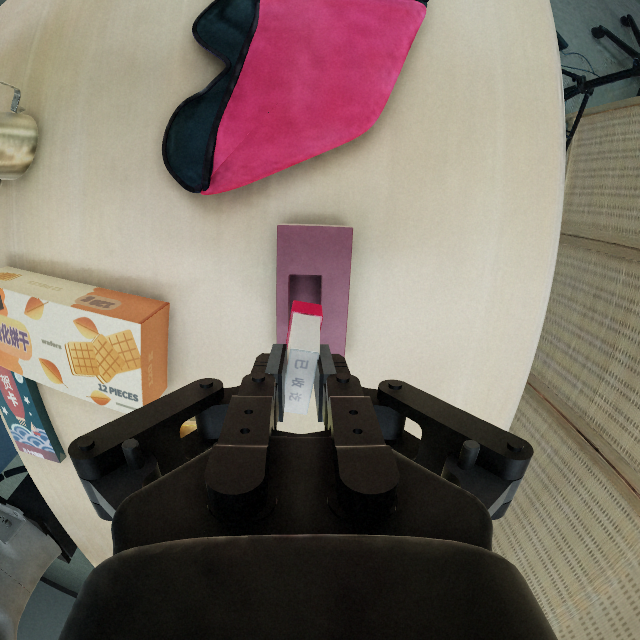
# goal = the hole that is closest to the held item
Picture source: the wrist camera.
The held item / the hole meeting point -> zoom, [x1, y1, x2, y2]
[200, 220, 380, 400]
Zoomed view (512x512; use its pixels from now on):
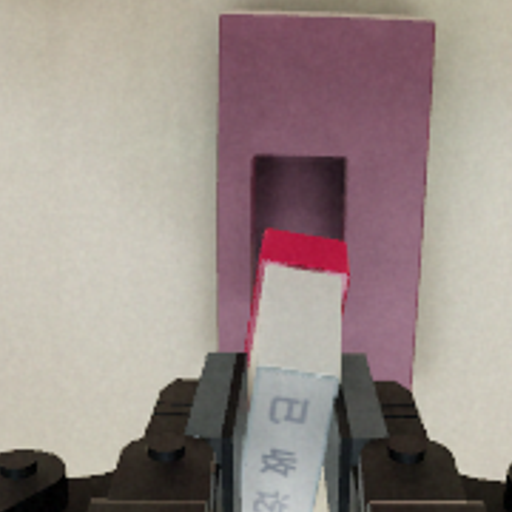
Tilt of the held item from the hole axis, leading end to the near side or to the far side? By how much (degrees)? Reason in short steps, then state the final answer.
If it were straight, the held item would be seen about 21° from end-on
It's seen about 21° from end-on
Its tail end leans 21 - 21 = 0°
Final answer: 0 deg
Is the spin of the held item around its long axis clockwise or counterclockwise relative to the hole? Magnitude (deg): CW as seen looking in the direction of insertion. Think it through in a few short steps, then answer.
Across its leading end, its midline runs from (251, 310) to (331, 323)
Matched to the hole, that would run from (251, 315) to (332, 317)
So it's rolled about 8° clockwise
Final answer: clockwise, 8 deg
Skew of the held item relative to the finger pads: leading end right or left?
right
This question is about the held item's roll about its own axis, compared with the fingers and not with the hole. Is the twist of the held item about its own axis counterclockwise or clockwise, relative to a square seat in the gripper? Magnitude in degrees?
clockwise, 9 deg
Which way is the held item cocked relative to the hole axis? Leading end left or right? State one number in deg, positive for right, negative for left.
0
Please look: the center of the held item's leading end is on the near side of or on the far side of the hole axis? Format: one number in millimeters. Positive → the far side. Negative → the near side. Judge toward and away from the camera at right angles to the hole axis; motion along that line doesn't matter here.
7.2
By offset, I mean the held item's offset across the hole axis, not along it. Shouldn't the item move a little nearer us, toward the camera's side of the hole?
Yes
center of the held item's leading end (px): (291, 316)
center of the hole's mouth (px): (297, 241)
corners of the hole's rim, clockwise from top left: (251, 154), (348, 157), (341, 324), (249, 321)
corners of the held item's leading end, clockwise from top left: (265, 227), (347, 241), (316, 400), (239, 387)
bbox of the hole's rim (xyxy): [249, 154, 348, 324]
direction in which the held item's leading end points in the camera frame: [-0.03, -0.32, 0.95]
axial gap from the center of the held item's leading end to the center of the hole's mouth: 33.3 mm
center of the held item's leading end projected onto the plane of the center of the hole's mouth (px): (294, 268)
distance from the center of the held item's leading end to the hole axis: 7.2 mm
